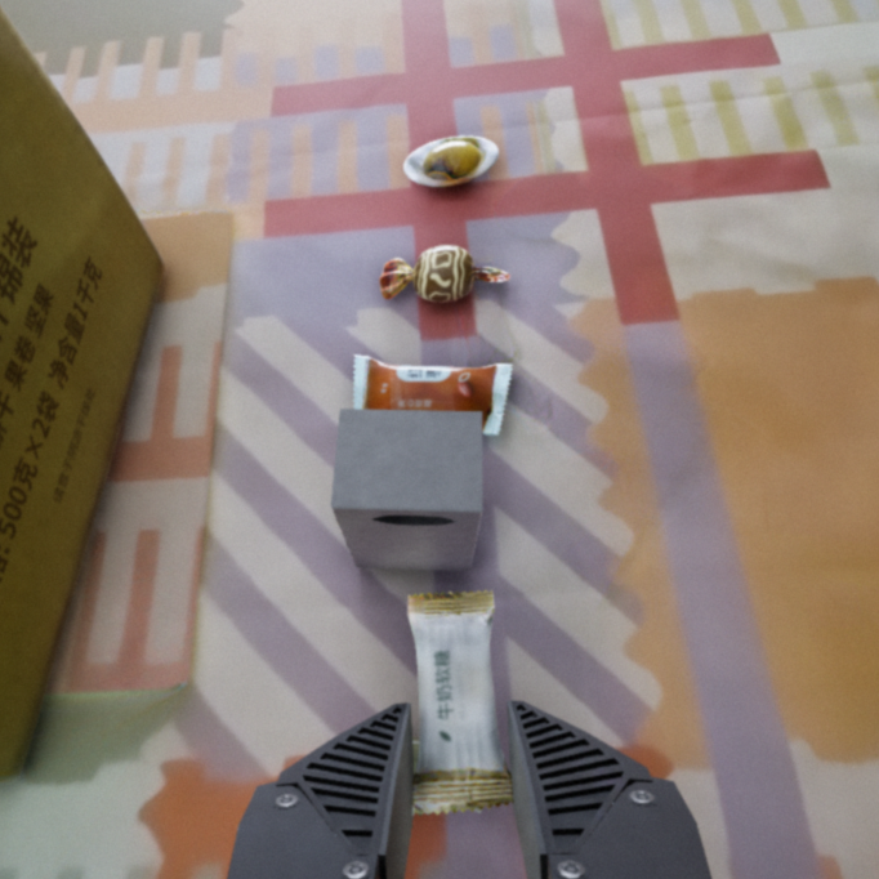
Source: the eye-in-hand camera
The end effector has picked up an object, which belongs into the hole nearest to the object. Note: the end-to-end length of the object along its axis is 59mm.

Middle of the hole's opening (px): (414, 520)
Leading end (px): (450, 591)
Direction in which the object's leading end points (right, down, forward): [-0.03, -0.88, 0.47]
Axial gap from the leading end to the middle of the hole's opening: 19.3 mm
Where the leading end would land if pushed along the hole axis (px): (451, 529)
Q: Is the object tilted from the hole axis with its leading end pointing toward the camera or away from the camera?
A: Away
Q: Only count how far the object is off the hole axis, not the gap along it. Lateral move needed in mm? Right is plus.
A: -11.2 mm
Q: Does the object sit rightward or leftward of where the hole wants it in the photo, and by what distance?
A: Rightward, 11.2 mm
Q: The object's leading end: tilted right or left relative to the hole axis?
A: Left
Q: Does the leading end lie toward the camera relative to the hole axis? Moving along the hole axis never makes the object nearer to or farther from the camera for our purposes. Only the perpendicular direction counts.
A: No
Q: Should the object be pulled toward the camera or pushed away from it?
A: pulled
